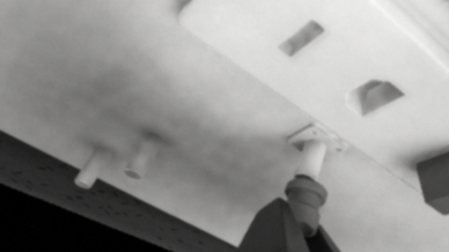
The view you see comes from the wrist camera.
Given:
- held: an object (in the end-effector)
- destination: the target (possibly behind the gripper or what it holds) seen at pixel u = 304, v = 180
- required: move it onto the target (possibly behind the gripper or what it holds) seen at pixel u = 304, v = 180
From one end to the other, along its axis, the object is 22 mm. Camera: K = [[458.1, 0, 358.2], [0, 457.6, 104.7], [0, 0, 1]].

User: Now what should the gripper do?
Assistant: Shift the object 2.0 mm left and 1.9 mm farther from the camera. Then guide it straight on.
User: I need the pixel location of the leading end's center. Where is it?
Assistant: (307, 189)
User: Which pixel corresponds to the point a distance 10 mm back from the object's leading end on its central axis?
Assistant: (300, 214)
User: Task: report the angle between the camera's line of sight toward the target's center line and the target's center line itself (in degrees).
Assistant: 63°
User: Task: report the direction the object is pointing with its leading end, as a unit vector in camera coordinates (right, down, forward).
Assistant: [0.18, -0.75, 0.63]
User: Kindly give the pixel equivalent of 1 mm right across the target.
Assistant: 2.8
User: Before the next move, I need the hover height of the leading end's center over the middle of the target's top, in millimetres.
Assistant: 4.0 mm
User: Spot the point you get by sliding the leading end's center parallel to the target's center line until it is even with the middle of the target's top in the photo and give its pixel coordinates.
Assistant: (310, 179)
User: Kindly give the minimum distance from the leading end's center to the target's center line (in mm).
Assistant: 2.7 mm
